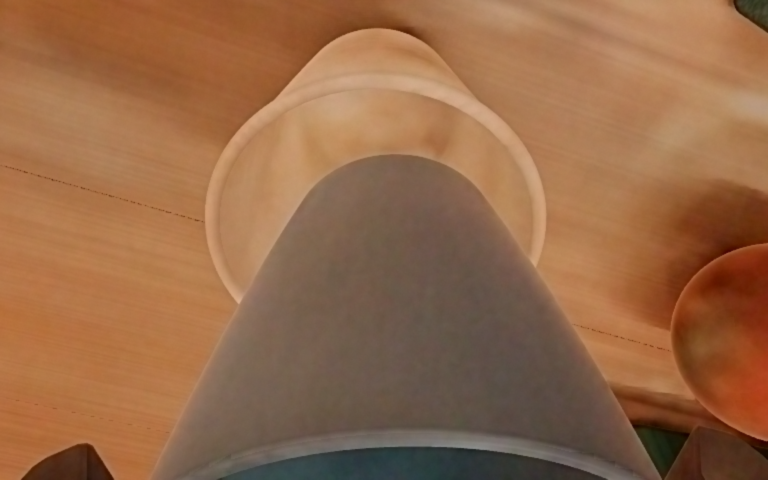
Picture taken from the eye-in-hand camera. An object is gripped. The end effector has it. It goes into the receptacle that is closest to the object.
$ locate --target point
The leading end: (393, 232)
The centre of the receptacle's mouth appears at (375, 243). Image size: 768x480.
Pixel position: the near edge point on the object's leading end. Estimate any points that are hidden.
(395, 150)

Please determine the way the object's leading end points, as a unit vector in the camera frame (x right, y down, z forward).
[-0.01, -0.65, 0.76]

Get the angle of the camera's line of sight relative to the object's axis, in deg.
40

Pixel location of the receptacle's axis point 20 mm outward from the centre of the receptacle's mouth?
(373, 292)

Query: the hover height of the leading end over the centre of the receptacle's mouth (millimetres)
4.6

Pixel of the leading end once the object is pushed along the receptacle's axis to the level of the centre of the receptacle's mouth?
(393, 222)

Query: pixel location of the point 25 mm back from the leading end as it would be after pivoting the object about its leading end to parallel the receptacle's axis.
(394, 297)

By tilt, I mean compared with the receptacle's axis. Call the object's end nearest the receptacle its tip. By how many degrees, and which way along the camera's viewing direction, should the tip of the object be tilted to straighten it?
6° away from the camera

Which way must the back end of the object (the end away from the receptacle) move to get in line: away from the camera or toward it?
Toward it

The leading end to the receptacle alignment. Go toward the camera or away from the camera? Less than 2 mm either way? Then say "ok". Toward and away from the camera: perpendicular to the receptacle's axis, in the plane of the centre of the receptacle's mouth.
away

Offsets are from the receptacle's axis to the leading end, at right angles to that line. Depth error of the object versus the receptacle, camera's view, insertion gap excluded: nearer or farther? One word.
nearer

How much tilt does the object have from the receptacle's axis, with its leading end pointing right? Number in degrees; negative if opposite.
-1

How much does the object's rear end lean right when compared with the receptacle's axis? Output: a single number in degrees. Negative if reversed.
1

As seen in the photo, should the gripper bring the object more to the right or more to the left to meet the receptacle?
It should bring it more to the left.

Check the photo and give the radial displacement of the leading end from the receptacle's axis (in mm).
8.0
